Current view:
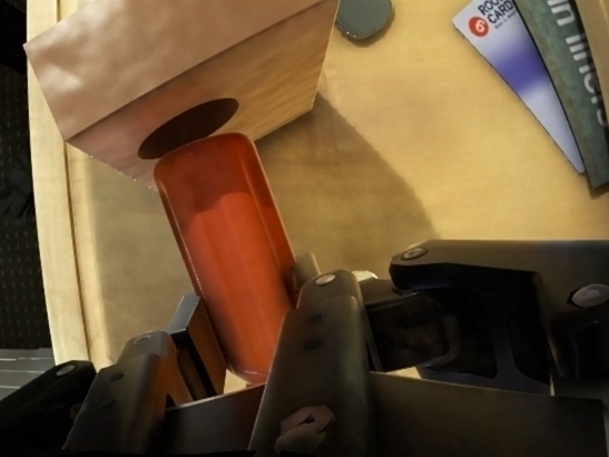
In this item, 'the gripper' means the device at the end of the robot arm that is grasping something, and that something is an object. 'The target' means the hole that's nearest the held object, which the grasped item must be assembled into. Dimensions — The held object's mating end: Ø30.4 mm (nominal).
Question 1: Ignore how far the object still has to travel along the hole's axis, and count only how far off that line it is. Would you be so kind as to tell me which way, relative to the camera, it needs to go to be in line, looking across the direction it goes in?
Toward the camera
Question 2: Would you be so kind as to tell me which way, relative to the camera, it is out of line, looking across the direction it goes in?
Away from the camera
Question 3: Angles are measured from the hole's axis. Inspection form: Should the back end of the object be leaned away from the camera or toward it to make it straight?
The back end should be leaned 6° toward the camera.
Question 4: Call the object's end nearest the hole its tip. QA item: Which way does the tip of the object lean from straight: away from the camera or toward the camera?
The tip leans 6° toward the camera.
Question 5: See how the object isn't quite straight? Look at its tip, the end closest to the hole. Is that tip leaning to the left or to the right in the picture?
Right
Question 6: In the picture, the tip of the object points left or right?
right
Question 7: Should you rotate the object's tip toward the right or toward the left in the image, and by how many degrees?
Toward the left, 9°
